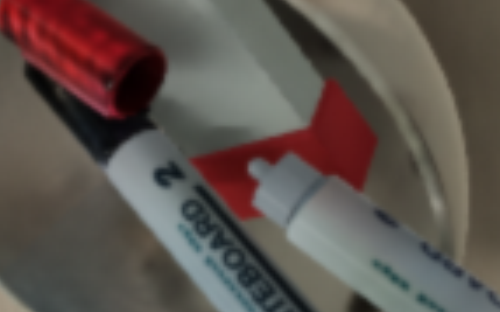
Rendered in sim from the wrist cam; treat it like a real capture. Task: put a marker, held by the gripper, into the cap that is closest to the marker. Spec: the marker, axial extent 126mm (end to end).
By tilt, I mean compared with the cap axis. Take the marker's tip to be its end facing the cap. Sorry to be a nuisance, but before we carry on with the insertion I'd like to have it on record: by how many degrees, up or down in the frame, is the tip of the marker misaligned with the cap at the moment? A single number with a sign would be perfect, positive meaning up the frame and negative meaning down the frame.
+2°
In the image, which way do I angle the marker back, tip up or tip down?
Tip down
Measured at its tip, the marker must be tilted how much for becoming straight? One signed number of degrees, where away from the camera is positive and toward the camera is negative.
+7°
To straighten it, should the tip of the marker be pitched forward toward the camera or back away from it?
The tip should be pitched back away from the camera.
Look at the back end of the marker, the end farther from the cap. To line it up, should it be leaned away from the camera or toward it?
Toward it
